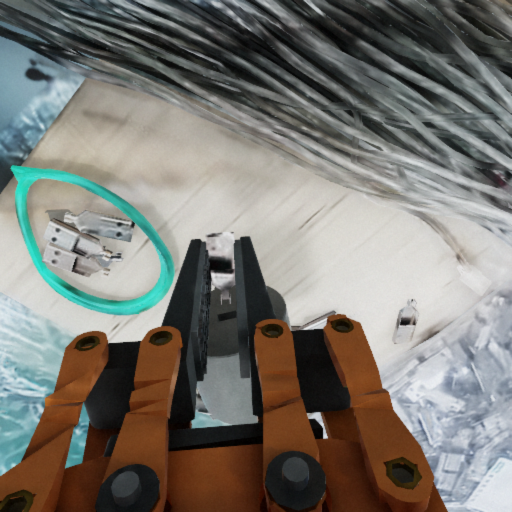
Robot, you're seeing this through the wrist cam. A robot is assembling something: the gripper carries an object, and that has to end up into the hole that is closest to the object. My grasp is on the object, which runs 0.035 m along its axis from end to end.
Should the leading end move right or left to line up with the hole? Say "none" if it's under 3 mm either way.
none

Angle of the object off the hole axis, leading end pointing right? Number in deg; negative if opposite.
-10.3

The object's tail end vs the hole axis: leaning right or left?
right

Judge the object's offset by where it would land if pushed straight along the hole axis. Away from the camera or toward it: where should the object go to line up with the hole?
Away from it
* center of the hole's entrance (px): (230, 315)
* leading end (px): (225, 301)
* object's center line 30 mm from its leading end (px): (220, 245)
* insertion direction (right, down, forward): [0.22, 0.85, 0.49]
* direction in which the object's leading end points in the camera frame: [0.04, 0.87, 0.49]
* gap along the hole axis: 10 mm
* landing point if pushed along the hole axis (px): (231, 317)
